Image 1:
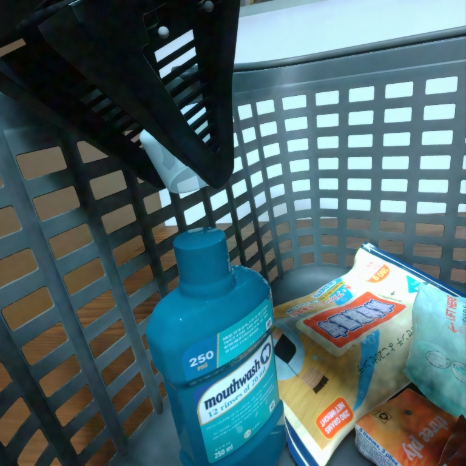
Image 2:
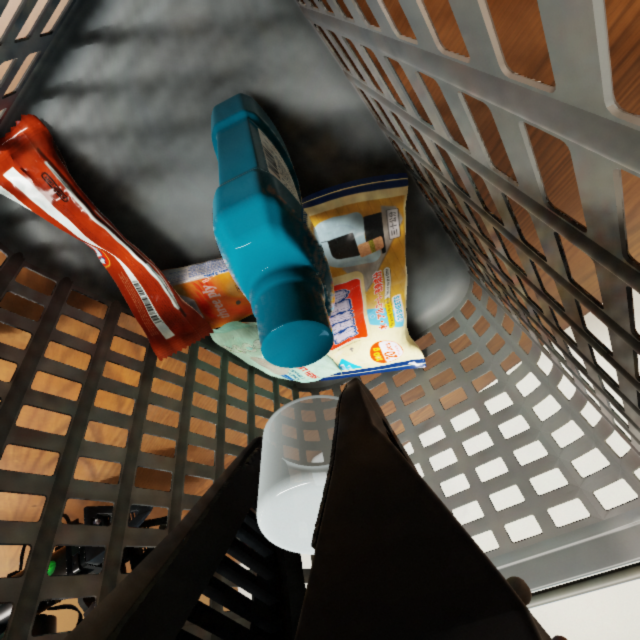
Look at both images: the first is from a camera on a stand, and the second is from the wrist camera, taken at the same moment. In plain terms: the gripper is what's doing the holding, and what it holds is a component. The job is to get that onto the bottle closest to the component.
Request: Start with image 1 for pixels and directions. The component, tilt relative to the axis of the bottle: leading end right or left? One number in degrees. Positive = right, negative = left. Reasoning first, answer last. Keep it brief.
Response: Leading end at (199, 173)
10 mm back along its center line: (190, 154)
If it were straight, that would be at (195, 152)
The difference has a component of 5.8 px left
At about 2.23 px/mm, that's 5.8 / 2.23 = 2.6 mm
Its back end leans asin(2.6 / 10) = 15° that way, so its leading end points right
=> 15
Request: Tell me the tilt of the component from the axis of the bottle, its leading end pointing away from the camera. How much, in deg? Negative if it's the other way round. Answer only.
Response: 10
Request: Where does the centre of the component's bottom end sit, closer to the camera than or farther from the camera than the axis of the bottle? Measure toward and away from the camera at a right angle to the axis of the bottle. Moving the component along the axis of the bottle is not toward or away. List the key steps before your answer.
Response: Image 1: leading end at (199, 173), bottle at (198, 236)
Image 2: leading end at (317, 434), bottle at (298, 348)
Let g be the gap along the axis, d the offset away from image 1's camera, and s the offset to the right in image 1
s ≈ 5.6 mm
In image 1 it looks 28.2 mm out along the axis: 0.93 g + 0.37 d - 0.01 s = 28.2
In image 2 it looks 0.2 mm across the axis (right is positive): 0.96 d - 0.28 s = 0.2
Solving: g = 29.7 mm, d = 1.8 mm
=> Farther
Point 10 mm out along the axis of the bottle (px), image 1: (195, 216)
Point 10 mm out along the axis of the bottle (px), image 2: (303, 371)
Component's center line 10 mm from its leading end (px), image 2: (320, 462)
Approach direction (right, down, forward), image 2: [-0.20, -0.72, 0.66]
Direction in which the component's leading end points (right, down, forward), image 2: [-0.08, -0.51, 0.86]
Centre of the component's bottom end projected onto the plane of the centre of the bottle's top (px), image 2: (301, 357)
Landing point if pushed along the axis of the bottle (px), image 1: (209, 232)
